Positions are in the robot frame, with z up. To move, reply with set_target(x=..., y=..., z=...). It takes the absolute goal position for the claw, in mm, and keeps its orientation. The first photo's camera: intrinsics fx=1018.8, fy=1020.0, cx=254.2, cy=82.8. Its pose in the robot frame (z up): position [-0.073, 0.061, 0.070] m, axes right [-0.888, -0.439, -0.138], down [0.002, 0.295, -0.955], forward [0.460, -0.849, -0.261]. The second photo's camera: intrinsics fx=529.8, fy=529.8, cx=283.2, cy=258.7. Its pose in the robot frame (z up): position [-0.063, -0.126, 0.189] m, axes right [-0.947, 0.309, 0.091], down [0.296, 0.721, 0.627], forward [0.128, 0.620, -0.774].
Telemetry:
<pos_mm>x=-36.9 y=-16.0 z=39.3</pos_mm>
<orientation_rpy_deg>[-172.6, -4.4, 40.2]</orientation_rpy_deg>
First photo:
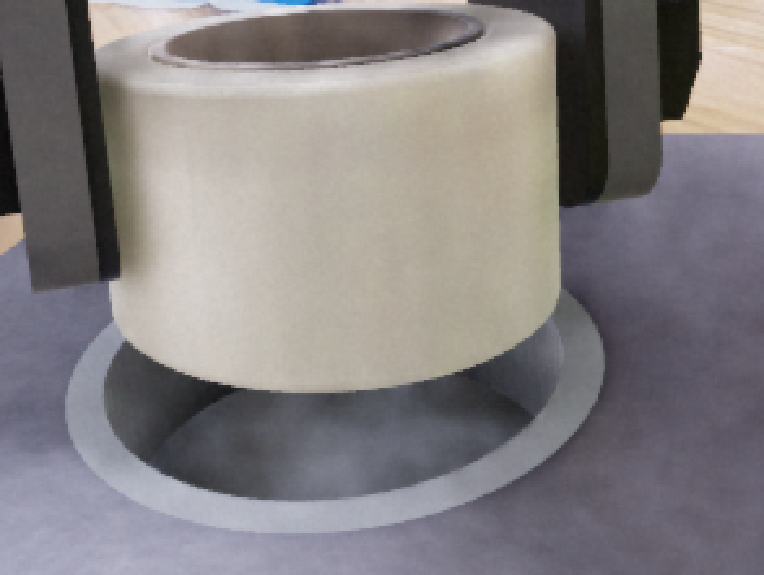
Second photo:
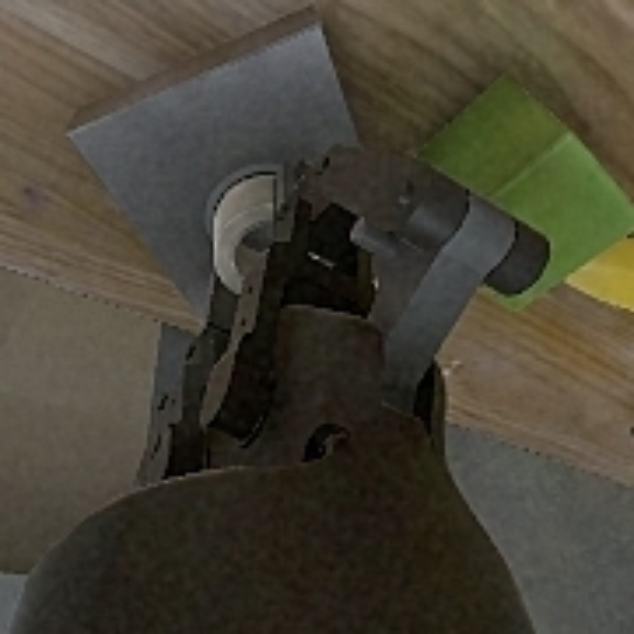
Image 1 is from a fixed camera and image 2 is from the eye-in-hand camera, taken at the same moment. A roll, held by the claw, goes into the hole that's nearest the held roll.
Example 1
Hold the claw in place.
set_target(x=-36.9, y=-16.0, z=39.3)
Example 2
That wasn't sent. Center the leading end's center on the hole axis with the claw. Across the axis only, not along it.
set_target(x=-36.5, y=-14.1, z=39.3)
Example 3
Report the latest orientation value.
[-172.6, -4.4, 40.2]
